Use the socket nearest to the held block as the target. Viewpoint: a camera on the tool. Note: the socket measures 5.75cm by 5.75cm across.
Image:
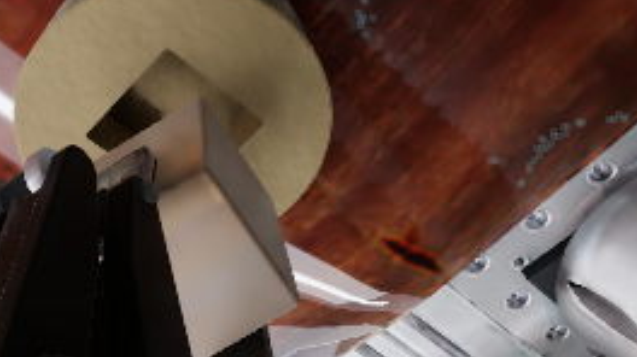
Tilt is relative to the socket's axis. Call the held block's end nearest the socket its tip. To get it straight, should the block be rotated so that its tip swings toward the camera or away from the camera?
Toward the camera
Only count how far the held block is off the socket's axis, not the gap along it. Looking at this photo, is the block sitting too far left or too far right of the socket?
It's sitting too far right.
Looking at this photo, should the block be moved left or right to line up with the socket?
It should be moved left.
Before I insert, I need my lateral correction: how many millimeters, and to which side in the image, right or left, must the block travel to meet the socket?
3 mm, left
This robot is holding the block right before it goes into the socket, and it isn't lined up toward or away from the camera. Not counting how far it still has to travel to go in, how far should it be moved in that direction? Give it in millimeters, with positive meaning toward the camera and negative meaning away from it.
+9 mm
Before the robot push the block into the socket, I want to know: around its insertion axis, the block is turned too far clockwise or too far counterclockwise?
Too far clockwise
